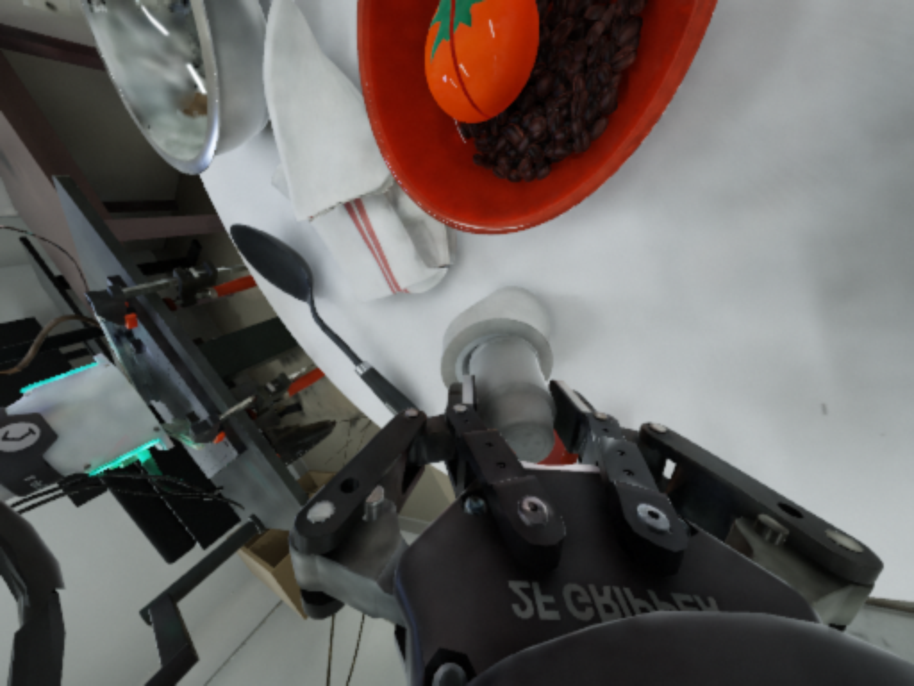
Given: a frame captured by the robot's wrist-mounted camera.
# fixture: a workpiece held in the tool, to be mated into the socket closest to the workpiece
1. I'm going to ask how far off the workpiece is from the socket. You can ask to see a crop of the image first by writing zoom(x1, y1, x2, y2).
zoom(360, 290, 570, 500)
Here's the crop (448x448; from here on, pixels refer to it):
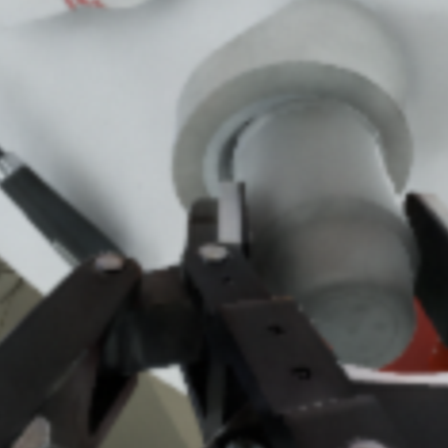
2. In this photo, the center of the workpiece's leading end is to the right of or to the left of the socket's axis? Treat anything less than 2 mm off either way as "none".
Right
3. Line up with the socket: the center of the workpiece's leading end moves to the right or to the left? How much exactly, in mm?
Left, 5 mm
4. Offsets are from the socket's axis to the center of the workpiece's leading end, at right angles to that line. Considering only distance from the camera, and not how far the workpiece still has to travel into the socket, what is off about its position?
It is too close to the camera
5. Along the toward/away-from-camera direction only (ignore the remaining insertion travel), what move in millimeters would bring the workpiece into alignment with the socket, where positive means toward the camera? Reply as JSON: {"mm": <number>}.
{"mm": -3}
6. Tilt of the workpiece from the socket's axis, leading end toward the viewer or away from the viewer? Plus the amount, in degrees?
Away, 7.2°
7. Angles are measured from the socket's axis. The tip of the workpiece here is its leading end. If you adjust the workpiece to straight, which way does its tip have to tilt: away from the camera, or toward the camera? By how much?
Toward the camera, 7.2 degrees
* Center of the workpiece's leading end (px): x=307, y=162
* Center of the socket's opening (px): x=291, y=169
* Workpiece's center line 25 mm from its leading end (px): x=318, y=207
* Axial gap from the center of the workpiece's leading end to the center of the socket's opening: 3 mm
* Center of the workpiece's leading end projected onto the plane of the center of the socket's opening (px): x=306, y=157
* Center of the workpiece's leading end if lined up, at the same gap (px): x=292, y=175
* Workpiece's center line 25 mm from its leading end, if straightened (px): x=320, y=216
